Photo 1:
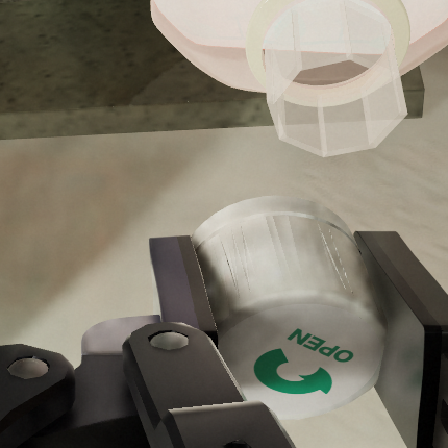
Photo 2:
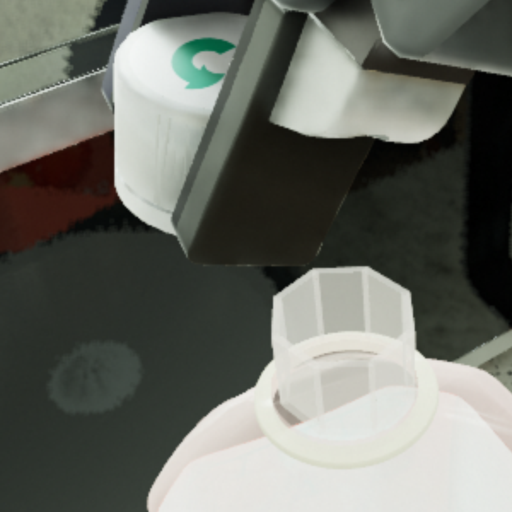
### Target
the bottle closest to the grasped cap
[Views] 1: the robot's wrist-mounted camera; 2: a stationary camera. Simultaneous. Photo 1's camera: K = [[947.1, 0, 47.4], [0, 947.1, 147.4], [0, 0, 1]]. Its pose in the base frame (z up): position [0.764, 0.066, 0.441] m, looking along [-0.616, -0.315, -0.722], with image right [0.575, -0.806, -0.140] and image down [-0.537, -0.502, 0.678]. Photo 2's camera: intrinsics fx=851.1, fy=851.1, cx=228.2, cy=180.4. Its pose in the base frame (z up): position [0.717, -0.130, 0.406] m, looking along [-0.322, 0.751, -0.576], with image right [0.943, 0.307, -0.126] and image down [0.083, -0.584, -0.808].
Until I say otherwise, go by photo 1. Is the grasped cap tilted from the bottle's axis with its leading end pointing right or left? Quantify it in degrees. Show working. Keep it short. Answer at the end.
Leading end at (266, 262)
20 mm back along its center line: (286, 347)
If it were straight, that would be at (269, 357)
The difference has a component of 18.3 px right
At about 6.36 px/mm, that's 18.3 / 6.36 = 2.9 mm
Its back end leans asin(2.9 / 20) = 8° that way, so its leading end points left
Answer: 8 degrees left
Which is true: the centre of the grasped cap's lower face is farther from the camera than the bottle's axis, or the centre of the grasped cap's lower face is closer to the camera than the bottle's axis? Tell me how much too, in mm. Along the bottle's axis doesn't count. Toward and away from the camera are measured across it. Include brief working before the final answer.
Photo 1: leading end at (266, 262), bottle at (337, 108)
Photo 2: leading end at (216, 180), bottle at (341, 314)
Let g be the gap along the axis, d the offset away from photo 1's camera, and s the offset to the right in photo 1
s ≈ -14.5 mm
In photo 1 it looks 25.7 mm out along the axis: 0.65 g + 0.76 d + 0.05 s = 25.7
In photo 2 it looks 22.1 mm out along the axis: 0.71 g - 0.4 d - 0.58 s = 22.1
Solving: g = 26.2 mm, d = 12.3 mm
Answer: 12.3 mm farther
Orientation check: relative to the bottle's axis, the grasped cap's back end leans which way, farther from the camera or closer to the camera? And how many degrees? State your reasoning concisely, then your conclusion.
If it were straight, the grasped cap would be seen about 49° from end-on
It's seen about 44° from end-on
Its back end leans 49 - 44 = 5° closer to the camera, so its leading end points farther from the camera
Answer: 5 degrees closer
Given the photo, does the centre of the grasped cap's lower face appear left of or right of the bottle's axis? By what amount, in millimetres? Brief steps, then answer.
Leading end at (266, 262), bottle at (337, 108)
Gap along the axis ≈ 26.0 mm
Pushed straight on, it lands at (262, 161)
Its miss has a component of 78.3 px left
Scale that way ≈ 5.41 px/mm
Offset = 78.3 / 5.41 = 14.5 mm
Answer: 14.5 mm left
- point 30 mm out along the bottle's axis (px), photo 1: (351, 227)
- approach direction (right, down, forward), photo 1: [0.14, -0.68, 0.72]
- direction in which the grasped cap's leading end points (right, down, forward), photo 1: [0.02, -0.58, 0.81]
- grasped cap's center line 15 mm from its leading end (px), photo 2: (219, 102)
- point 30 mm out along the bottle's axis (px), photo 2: (331, 170)
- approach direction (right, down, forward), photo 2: [0.13, 0.81, 0.58]
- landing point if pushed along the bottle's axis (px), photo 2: (236, 298)
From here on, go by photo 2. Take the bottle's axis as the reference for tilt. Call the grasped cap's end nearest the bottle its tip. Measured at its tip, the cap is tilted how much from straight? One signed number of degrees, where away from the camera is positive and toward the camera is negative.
+4°
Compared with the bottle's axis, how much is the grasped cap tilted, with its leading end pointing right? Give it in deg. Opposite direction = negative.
-9
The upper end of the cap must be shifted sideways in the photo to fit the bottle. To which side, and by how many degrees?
Left, 9°
